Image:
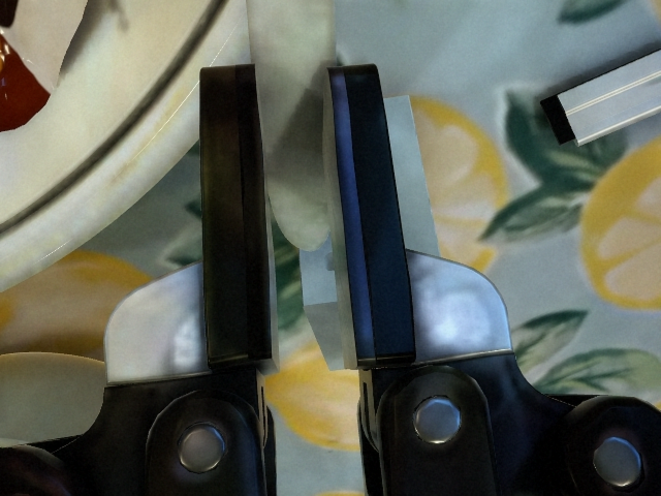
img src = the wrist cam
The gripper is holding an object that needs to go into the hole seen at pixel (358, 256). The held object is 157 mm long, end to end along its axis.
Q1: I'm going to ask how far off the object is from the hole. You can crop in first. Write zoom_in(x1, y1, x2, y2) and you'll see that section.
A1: zoom_in(180, 110, 440, 370)
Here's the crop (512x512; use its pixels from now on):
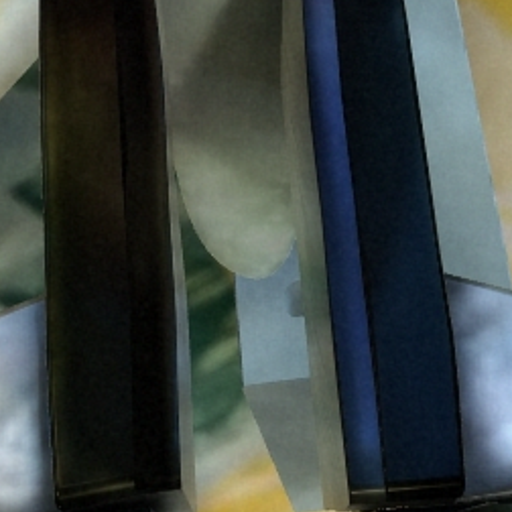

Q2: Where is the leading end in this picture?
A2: (254, 273)

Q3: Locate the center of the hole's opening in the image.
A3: (351, 289)

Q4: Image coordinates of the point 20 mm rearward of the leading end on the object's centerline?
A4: (245, 176)

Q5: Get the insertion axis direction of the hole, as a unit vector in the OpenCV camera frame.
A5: [0.11, 0.44, 0.89]

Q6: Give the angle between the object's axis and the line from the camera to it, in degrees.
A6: 27

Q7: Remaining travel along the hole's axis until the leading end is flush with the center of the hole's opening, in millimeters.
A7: 6.5 mm

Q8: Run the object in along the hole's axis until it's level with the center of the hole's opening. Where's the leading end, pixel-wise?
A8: (262, 299)

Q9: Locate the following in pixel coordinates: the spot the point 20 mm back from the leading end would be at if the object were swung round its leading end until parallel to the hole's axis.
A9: (224, 178)

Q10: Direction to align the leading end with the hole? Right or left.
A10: right

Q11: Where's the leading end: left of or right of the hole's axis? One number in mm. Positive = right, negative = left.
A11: -9.8
